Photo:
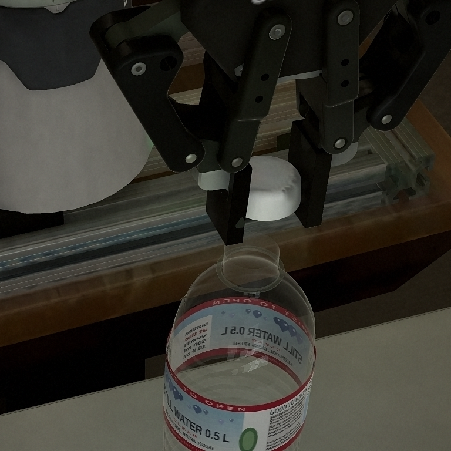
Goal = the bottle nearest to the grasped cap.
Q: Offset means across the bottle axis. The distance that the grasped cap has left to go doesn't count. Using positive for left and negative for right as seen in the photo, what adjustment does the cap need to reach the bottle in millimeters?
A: +3 mm
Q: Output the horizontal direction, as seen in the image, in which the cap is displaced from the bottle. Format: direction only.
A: right
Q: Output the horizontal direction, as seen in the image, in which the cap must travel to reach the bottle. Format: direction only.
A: left
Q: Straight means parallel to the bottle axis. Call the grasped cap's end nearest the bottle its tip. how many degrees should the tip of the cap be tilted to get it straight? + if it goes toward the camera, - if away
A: -3.3°
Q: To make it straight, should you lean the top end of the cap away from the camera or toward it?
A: toward
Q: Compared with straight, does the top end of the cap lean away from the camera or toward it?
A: away
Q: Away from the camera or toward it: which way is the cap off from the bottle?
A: toward
